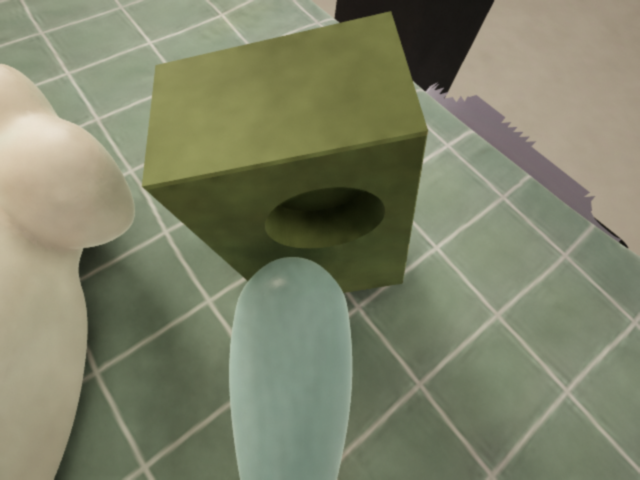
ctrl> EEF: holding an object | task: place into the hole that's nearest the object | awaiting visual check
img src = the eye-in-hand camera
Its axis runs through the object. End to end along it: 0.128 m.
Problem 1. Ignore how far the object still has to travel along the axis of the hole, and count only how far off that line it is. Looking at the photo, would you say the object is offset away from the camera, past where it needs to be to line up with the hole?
Yes
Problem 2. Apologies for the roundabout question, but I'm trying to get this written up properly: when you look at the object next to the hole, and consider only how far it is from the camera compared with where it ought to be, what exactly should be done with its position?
Move it closer to the camera
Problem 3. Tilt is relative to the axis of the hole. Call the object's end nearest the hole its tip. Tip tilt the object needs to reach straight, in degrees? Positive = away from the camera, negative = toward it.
+5°
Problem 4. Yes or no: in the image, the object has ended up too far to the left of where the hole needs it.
Yes
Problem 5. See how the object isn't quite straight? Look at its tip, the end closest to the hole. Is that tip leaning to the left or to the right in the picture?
Right
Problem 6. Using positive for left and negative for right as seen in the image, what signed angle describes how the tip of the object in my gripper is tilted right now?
-7°
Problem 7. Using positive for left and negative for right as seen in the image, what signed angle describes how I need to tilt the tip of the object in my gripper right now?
7°
